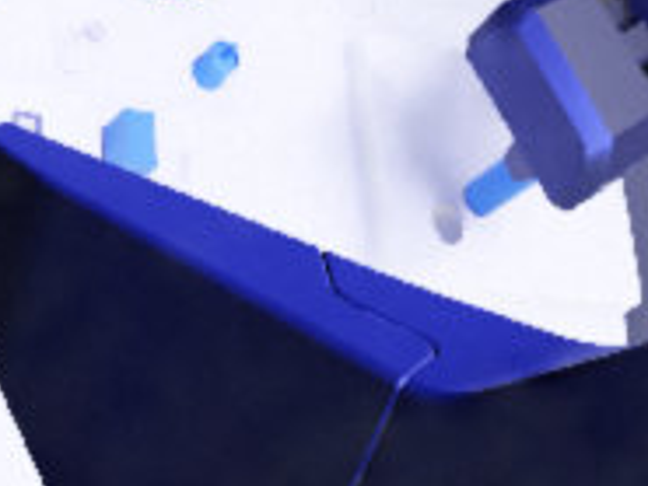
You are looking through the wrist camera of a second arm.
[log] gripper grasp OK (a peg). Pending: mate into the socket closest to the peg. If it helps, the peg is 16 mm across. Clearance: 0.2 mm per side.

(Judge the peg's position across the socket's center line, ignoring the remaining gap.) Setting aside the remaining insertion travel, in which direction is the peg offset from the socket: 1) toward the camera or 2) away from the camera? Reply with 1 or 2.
2
